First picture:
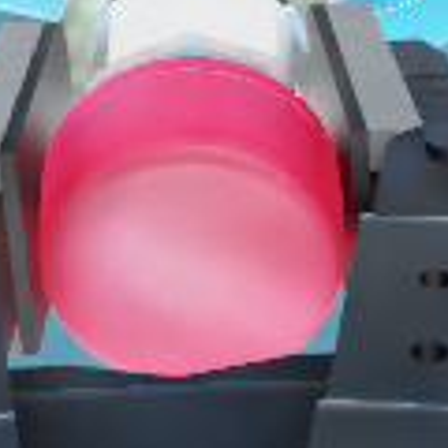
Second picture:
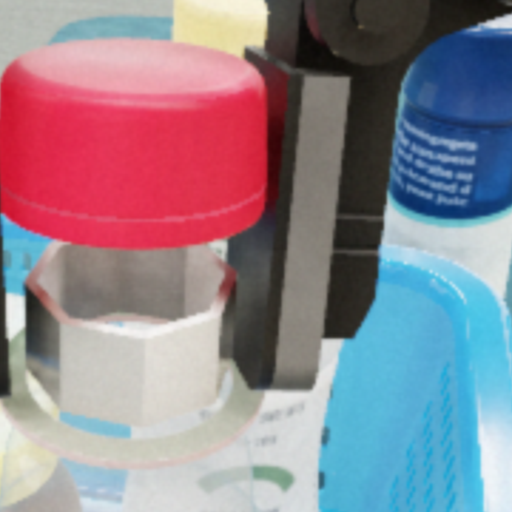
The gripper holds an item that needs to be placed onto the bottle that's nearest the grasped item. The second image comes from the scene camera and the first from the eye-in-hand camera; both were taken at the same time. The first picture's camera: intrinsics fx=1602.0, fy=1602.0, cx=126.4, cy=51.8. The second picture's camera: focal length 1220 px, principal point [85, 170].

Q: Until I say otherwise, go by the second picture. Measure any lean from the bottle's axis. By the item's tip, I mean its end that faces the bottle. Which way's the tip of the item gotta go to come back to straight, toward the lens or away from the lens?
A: Away
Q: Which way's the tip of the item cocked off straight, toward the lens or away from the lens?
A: Toward
